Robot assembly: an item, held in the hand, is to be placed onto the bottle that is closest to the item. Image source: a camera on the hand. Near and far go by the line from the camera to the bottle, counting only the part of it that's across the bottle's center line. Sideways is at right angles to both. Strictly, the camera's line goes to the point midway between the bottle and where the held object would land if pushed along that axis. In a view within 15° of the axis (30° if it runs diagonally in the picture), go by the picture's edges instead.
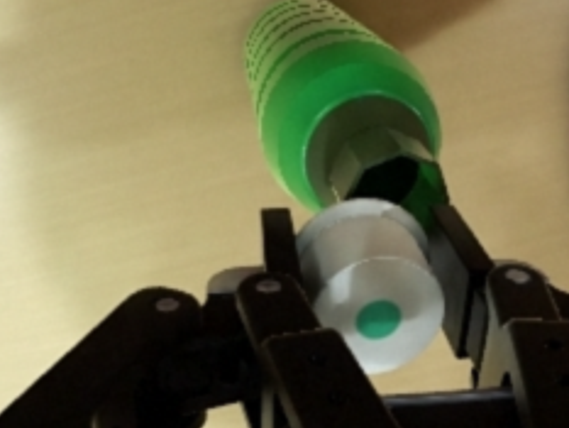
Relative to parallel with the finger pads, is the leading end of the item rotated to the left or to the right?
left

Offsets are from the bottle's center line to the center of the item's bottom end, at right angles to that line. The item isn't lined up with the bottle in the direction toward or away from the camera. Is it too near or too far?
Too far

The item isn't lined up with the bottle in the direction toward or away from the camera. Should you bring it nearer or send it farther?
Nearer

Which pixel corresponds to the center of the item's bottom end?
x=357, y=265

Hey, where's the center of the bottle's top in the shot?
x=397, y=204

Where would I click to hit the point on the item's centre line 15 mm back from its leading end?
x=370, y=298

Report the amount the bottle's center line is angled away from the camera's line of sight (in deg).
28

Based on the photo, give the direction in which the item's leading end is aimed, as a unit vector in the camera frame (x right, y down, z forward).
[-0.06, -0.38, 0.92]

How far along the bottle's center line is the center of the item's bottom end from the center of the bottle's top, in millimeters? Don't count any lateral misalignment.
14.7 mm

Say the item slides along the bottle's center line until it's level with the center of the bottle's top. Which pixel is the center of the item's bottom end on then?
x=346, y=238
